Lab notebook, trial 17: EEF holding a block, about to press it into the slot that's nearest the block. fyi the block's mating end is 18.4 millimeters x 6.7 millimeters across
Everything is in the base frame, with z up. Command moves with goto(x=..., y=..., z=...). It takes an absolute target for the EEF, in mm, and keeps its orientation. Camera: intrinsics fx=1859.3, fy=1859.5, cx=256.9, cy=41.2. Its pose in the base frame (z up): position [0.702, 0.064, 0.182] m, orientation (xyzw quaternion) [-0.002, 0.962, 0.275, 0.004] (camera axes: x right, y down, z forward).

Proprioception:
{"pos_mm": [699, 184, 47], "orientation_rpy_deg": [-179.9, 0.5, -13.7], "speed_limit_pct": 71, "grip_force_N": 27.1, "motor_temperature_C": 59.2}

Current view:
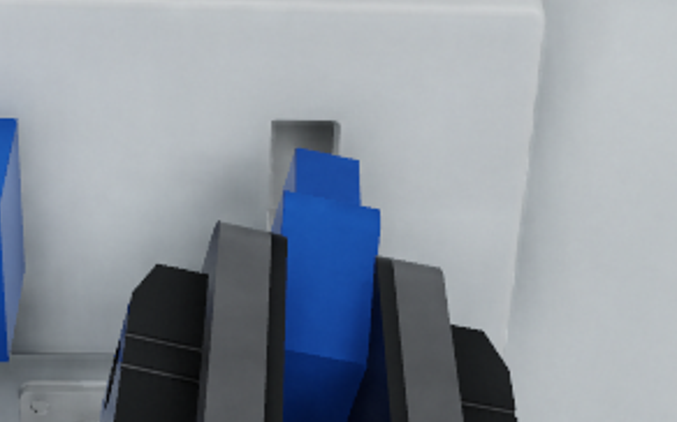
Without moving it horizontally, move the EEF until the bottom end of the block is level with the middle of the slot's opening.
goto(x=699, y=184, z=35)
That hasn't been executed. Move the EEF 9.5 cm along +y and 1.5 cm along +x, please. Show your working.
Now at [699, 184, 47]
Move by [15, 95, 0]
x: 699 + 15 = 714
y: 184 + 95 = 279
z: 47 + 0 = 47
Final answer: goto(x=714, y=279, z=47)
